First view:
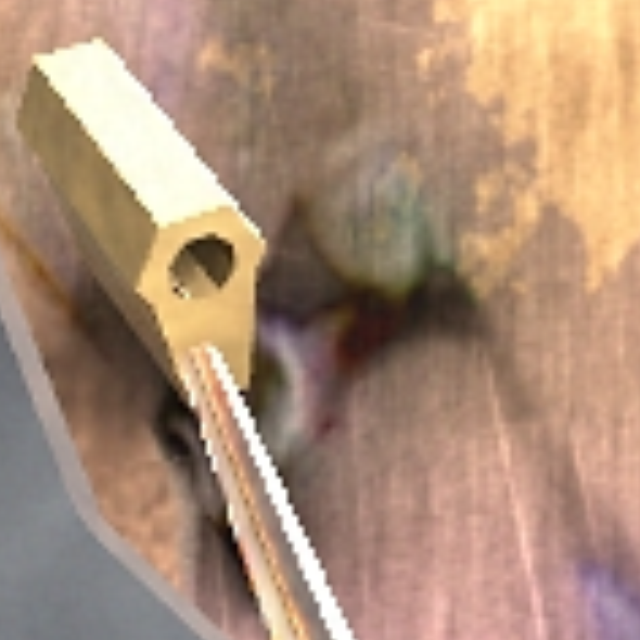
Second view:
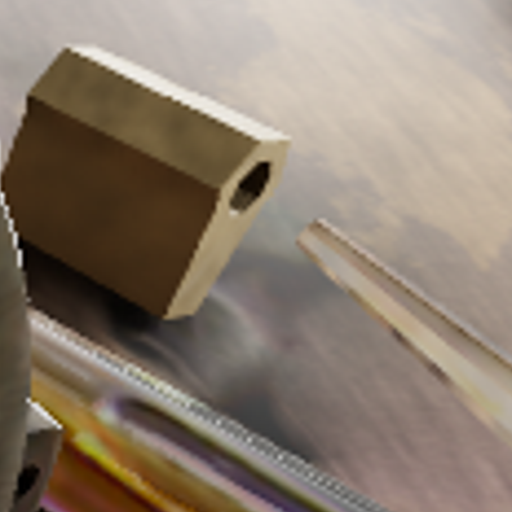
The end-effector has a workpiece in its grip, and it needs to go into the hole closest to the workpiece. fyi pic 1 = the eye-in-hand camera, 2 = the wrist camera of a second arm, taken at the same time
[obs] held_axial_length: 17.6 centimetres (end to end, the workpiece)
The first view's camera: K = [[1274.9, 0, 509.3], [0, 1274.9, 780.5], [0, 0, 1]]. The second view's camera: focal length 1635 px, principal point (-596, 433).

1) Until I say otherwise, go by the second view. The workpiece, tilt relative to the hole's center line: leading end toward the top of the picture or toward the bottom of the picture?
up
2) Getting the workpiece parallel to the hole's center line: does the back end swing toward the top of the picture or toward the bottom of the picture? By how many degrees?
up, 11°
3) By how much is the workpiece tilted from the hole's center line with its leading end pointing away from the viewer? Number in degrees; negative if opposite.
8
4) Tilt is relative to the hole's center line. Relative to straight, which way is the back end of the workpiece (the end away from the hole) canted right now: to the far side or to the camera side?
Camera side
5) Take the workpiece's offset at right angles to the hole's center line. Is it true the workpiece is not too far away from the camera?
Yes
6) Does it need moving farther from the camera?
Yes.
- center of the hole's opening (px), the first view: (202, 267)
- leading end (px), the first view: (199, 358)
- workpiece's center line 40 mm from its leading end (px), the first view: (289, 588)
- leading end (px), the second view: (310, 233)
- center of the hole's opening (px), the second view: (250, 188)
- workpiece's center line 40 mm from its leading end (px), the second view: (491, 382)
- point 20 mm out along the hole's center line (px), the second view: (350, 238)
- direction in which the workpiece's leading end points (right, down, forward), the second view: [-0.36, -0.68, 0.64]
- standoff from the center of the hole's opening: 16.9 mm
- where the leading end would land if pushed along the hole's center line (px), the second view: (225, 190)
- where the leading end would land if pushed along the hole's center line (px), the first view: (147, 287)
